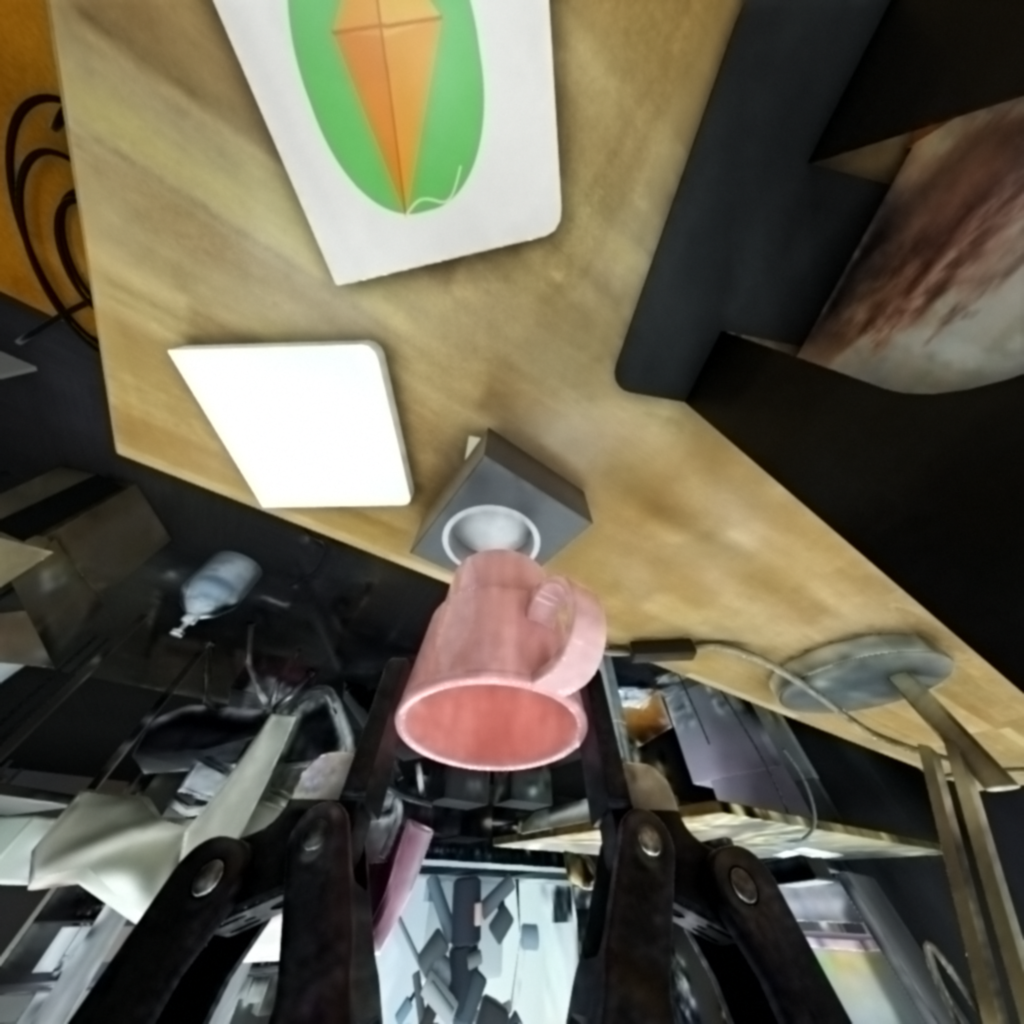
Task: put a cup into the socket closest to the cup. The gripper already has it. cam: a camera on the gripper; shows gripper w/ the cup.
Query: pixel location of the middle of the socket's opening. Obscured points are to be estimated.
x=491, y=543
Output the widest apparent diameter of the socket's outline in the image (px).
87 px
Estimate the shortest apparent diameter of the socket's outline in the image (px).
62 px
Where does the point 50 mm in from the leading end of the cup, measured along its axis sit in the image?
x=494, y=684
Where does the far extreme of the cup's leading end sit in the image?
x=497, y=615
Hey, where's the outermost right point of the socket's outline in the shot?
x=534, y=546
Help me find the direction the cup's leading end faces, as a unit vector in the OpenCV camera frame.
[0.01, -0.54, 0.84]
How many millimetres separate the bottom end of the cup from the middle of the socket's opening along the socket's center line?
34.9 mm
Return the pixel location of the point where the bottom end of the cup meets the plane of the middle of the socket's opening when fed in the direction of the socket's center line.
x=502, y=536
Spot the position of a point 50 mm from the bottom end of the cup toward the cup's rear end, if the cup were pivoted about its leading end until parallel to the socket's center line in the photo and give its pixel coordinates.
x=494, y=691
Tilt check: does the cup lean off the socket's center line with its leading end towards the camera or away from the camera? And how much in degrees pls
away, 6°
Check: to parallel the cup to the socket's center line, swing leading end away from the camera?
no
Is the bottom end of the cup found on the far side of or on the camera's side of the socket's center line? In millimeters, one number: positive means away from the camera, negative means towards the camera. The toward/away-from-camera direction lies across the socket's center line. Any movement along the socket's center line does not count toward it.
-6.7
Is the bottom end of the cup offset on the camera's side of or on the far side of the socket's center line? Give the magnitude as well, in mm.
camera's side, 6.7 mm
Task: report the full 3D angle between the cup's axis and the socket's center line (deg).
6°
